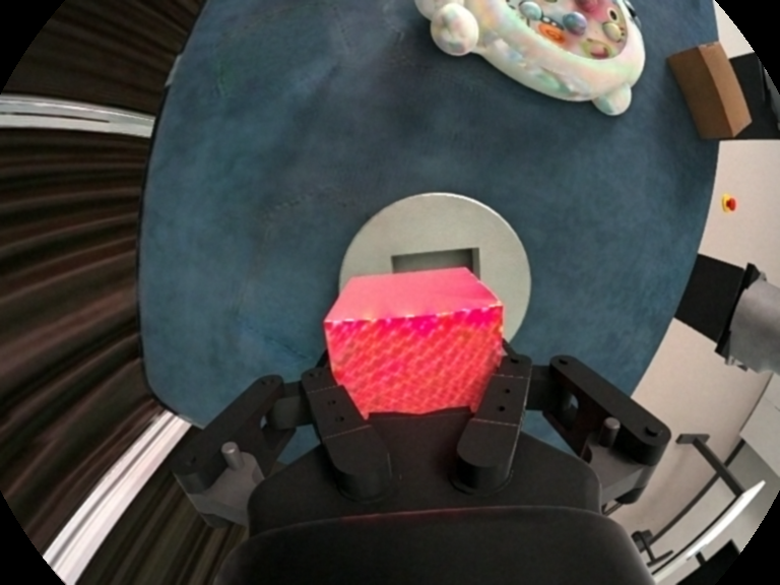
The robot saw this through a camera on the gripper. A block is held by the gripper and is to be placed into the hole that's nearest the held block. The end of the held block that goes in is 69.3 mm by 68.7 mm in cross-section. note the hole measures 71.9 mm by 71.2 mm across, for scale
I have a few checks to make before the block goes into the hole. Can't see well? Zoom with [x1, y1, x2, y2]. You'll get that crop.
[300, 200, 530, 430]
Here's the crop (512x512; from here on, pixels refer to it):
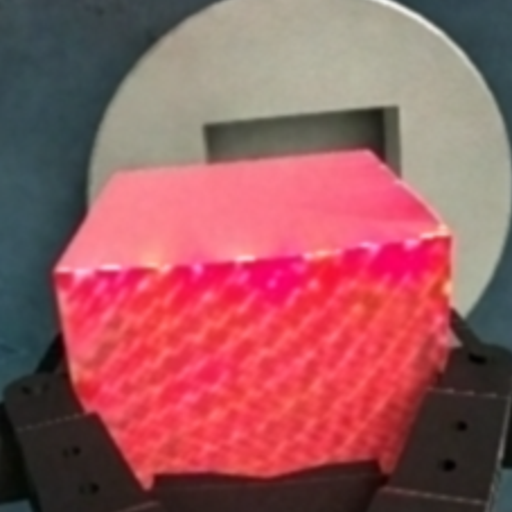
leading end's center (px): (251, 283)
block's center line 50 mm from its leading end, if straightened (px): (257, 381)
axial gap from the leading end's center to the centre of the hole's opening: 62.2 mm
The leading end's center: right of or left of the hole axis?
left
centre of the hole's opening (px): (307, 211)
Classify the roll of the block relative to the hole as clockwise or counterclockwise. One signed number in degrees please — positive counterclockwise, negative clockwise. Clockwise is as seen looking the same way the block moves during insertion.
-1
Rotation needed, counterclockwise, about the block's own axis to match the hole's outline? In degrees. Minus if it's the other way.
1
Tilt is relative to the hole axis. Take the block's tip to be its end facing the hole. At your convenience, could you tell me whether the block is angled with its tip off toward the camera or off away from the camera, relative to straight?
Away
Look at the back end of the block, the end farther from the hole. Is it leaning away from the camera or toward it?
Toward it
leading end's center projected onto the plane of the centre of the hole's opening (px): (245, 213)
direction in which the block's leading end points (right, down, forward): [0.04, -0.27, 0.96]
